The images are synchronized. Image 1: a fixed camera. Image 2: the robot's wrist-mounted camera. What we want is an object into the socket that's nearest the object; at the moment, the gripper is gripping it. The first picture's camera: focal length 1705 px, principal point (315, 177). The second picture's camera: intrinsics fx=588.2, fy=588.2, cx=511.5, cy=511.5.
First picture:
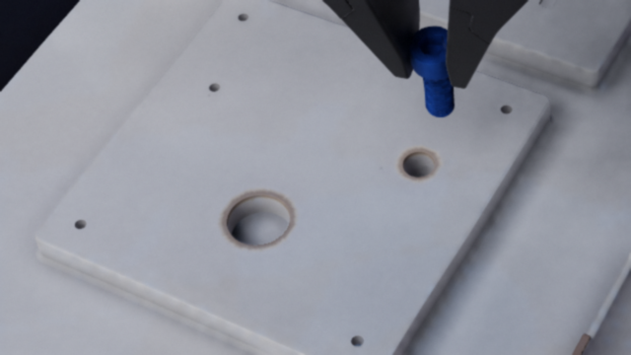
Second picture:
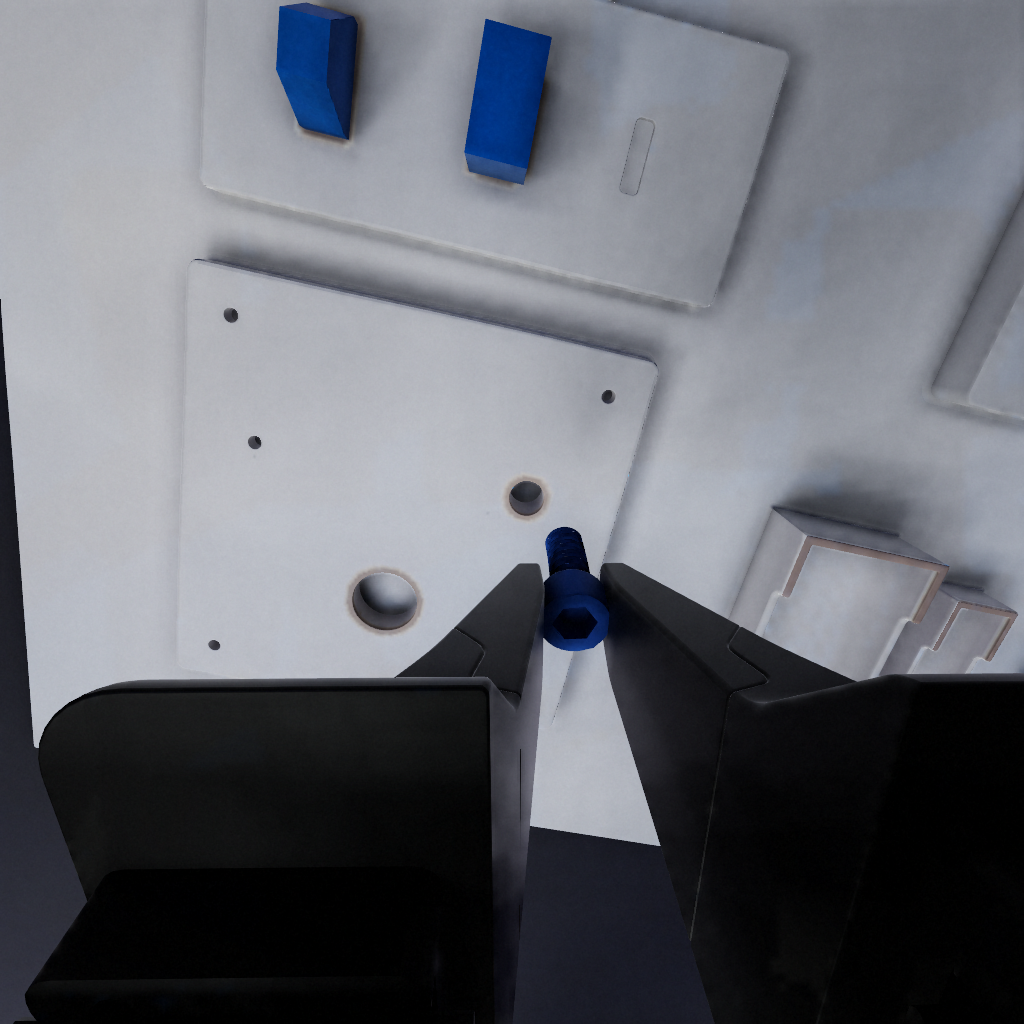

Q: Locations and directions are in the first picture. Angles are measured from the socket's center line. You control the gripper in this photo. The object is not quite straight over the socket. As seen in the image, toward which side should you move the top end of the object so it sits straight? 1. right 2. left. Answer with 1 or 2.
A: 1
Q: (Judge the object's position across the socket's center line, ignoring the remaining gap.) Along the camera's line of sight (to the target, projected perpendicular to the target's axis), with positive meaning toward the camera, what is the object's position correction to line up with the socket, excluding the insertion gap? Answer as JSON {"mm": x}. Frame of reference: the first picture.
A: {"mm": -2.3}
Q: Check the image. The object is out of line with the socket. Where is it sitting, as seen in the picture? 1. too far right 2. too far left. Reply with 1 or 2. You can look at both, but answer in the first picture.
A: 1
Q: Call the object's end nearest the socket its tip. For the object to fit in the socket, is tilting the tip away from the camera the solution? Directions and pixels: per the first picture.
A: No
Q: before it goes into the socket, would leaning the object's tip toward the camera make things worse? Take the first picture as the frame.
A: no
